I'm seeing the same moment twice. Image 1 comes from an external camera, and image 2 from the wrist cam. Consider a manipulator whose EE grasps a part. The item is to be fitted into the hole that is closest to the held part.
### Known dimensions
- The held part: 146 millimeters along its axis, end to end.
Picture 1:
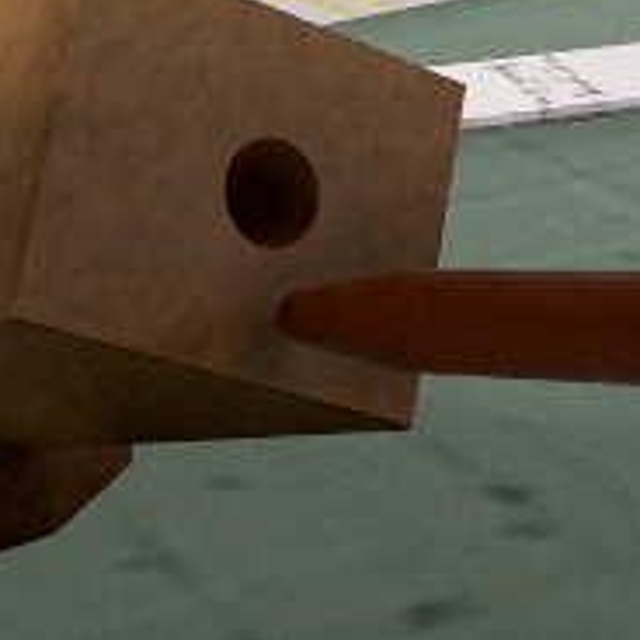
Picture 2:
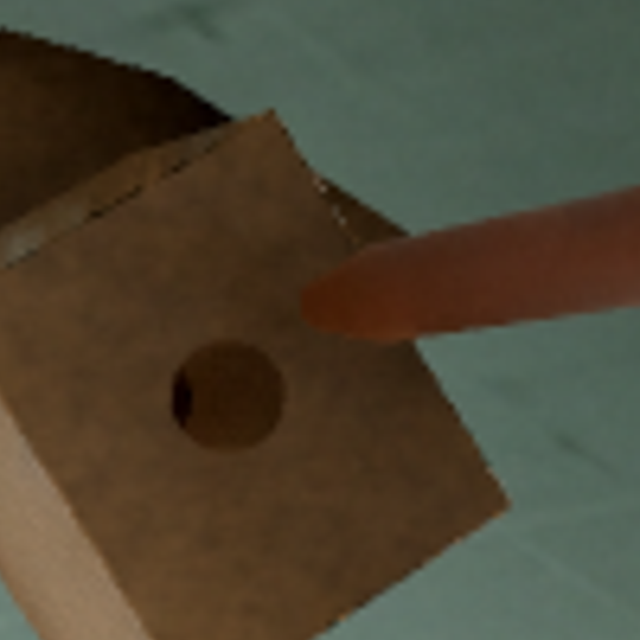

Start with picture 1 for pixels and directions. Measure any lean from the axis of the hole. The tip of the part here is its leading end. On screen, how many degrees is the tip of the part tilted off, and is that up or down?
4°, up
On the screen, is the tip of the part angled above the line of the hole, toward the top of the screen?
Yes
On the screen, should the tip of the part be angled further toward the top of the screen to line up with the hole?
No
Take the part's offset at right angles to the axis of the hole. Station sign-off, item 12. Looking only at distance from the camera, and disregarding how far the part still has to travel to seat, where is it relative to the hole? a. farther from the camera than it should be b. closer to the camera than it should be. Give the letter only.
b
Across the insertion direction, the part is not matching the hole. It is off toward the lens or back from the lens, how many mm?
Toward the lens, 0.8 mm.
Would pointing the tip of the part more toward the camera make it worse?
No
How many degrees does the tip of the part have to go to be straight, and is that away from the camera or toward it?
2°, toward the camera
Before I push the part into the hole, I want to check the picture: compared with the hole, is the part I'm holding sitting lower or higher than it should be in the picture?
lower
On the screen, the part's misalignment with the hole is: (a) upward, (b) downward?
(b) downward
